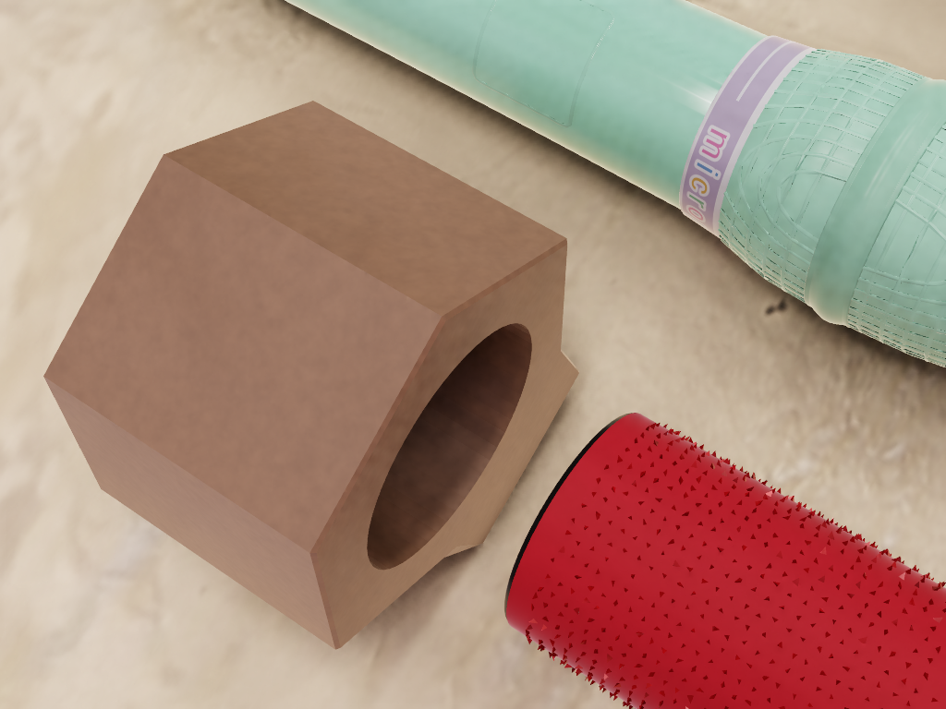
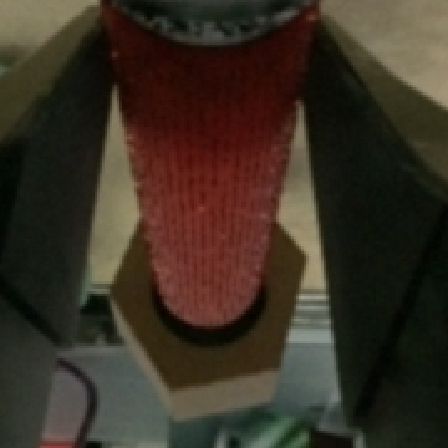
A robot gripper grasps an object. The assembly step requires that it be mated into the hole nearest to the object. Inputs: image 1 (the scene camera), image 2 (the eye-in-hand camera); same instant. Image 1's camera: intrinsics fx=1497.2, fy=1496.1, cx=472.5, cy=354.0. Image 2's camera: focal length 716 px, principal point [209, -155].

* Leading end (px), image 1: [573, 517]
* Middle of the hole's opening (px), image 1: [453, 447]
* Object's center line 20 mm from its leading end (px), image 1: [685, 586]
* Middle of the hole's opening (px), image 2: [209, 274]
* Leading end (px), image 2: [208, 262]
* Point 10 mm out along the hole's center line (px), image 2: [209, 265]
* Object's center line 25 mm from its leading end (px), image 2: [208, 240]
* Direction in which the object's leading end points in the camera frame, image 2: [0.00, 0.70, 0.71]
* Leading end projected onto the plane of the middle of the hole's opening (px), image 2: [208, 283]
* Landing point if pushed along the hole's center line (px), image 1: [449, 442]
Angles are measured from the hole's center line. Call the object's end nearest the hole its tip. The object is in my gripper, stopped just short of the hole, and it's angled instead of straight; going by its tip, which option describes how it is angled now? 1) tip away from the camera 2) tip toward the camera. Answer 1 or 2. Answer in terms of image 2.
1
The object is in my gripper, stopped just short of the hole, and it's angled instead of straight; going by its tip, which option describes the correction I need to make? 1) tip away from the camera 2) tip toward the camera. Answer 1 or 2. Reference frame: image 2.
2
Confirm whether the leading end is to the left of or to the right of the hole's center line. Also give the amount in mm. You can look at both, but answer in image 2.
0.4 mm left
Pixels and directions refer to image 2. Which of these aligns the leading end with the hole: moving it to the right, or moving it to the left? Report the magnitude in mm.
0.4 mm right
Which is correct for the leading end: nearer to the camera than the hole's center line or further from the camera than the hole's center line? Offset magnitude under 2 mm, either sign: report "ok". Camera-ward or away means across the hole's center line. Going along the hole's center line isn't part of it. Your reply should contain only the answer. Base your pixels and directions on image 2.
Nearer
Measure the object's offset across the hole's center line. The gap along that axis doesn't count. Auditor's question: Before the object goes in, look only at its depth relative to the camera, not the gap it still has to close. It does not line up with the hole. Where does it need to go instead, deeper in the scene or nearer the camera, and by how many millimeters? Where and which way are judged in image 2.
Deeper in the scene, 3.0 mm
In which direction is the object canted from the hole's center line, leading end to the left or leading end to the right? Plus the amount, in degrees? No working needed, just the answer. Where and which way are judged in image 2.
0°
